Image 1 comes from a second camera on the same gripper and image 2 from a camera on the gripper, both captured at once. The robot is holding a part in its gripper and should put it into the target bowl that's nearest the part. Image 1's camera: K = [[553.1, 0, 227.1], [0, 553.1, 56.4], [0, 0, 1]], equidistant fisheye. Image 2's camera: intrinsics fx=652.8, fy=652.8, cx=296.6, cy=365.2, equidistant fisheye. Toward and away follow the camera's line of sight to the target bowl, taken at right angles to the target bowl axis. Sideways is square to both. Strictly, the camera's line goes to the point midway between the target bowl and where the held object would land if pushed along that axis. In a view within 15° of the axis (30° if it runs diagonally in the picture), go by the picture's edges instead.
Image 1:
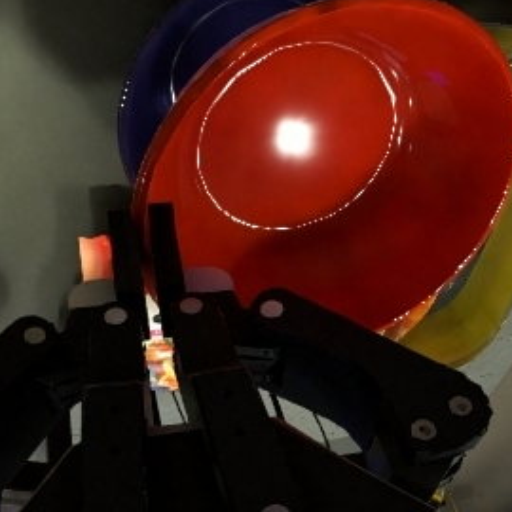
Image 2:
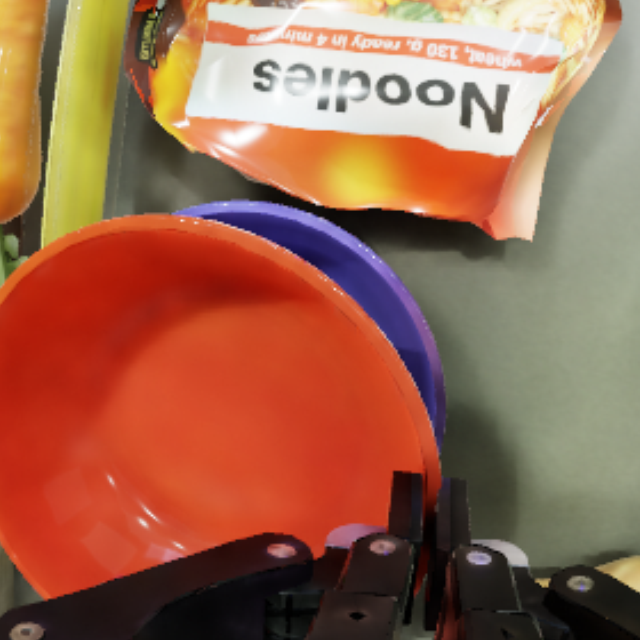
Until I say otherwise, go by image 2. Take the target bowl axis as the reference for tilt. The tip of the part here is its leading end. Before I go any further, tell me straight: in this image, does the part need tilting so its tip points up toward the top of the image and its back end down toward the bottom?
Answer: No
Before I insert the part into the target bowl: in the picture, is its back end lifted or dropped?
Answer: Dropped
